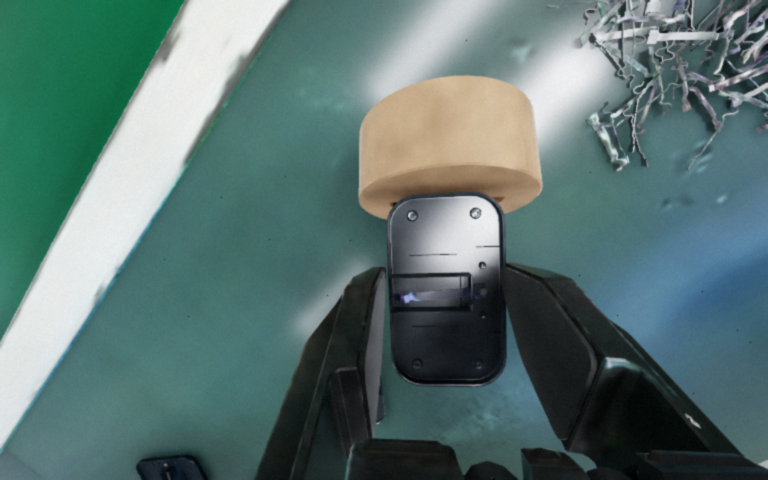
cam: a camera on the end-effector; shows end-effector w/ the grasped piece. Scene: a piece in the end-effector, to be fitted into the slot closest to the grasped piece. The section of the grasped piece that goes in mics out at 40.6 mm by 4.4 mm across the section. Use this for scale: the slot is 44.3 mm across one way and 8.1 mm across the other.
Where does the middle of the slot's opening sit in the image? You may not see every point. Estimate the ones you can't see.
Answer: [445, 203]
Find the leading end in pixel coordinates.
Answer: [443, 193]
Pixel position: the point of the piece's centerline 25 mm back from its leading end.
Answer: [445, 264]
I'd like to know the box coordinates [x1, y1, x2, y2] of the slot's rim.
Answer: [390, 196, 505, 208]
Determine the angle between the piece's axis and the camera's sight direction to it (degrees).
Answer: 86
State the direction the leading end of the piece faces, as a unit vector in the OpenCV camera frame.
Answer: [-0.04, -1.00, -0.08]
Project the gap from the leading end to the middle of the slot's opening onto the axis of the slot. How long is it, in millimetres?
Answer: 2 mm
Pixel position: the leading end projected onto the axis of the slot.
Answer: [445, 207]
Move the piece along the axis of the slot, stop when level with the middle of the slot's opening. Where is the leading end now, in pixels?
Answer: [443, 188]
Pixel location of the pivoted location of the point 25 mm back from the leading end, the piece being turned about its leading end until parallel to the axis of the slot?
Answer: [446, 265]
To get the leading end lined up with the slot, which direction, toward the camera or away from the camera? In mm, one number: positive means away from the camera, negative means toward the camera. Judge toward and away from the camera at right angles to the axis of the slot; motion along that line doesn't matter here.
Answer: 16
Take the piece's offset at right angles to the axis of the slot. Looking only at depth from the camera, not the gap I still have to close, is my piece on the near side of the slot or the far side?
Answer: It's on the near side.
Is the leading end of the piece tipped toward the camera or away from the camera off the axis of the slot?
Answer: toward
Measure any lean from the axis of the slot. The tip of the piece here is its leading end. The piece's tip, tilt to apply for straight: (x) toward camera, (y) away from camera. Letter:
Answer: y
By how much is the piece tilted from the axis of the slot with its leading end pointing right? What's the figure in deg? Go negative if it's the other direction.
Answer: 1
